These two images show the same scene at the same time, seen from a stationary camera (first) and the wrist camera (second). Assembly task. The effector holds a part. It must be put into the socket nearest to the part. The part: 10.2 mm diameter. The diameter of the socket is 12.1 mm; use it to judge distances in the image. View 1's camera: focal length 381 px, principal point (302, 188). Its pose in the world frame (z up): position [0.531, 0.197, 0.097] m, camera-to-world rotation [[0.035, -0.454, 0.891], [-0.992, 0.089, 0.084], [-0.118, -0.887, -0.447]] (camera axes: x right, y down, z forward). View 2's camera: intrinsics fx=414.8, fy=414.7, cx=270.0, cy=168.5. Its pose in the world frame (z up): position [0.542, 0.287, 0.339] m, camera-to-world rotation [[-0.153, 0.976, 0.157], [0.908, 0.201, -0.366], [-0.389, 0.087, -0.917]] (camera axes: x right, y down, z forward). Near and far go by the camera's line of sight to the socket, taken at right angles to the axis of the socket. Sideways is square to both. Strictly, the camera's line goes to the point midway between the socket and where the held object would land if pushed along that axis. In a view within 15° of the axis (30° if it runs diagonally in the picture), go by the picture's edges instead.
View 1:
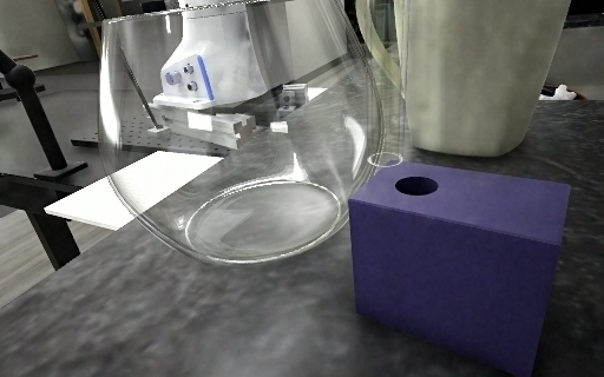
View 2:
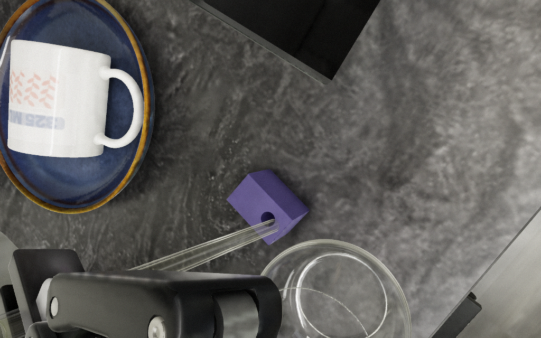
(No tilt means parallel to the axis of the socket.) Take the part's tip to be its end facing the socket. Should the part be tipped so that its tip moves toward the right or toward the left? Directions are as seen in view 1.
Its tip should move toward the right.
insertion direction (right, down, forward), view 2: [0.39, -0.09, 0.92]
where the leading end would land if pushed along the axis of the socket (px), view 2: (277, 223)
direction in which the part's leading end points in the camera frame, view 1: [0.10, 0.86, 0.50]
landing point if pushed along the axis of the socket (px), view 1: (385, 186)
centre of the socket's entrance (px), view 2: (267, 219)
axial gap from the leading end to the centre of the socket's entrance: 9 mm
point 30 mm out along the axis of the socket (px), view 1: (418, 81)
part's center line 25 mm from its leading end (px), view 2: (259, 231)
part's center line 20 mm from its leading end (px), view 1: (385, 90)

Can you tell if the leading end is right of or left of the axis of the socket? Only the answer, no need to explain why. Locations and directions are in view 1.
left

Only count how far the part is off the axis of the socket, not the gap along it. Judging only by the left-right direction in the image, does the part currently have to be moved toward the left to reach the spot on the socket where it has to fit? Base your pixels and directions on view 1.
No
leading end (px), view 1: (385, 159)
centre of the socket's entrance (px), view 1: (416, 185)

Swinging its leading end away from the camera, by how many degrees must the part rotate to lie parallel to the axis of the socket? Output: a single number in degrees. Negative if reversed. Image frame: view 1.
-3

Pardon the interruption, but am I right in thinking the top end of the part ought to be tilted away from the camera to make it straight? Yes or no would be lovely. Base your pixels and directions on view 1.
Yes
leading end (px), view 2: (273, 225)
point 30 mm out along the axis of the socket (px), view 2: (251, 227)
